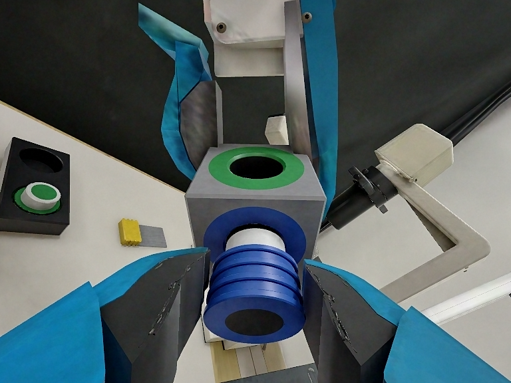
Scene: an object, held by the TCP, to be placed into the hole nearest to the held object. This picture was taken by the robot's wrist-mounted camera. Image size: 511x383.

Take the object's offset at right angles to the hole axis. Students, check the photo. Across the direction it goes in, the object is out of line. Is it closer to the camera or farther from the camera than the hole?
Closer
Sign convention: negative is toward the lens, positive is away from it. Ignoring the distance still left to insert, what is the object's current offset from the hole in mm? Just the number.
-3
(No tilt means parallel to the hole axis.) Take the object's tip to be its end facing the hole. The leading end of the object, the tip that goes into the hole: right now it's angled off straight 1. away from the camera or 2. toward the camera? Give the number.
2
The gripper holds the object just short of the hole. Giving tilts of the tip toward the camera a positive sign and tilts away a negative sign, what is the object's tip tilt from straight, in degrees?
+3°
